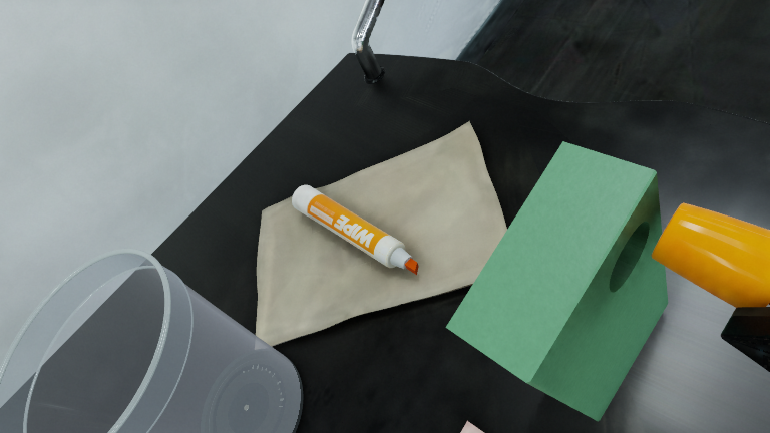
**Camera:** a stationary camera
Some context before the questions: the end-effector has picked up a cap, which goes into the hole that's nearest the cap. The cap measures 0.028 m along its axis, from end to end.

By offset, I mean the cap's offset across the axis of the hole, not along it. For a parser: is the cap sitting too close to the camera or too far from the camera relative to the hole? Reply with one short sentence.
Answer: It is too close to the camera.
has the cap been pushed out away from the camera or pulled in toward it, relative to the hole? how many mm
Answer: pulled in toward the camera, 9.2 mm
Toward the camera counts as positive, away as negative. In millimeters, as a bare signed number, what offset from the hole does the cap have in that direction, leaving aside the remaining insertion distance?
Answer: 9.2
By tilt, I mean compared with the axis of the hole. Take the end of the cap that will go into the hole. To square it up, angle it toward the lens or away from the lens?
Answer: Away from the lens
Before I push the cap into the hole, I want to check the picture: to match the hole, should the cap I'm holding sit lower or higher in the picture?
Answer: lower
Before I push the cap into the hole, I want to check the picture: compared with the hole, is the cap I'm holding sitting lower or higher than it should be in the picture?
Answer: higher
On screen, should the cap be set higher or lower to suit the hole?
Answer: lower
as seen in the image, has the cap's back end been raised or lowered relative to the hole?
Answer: it's been lowered.
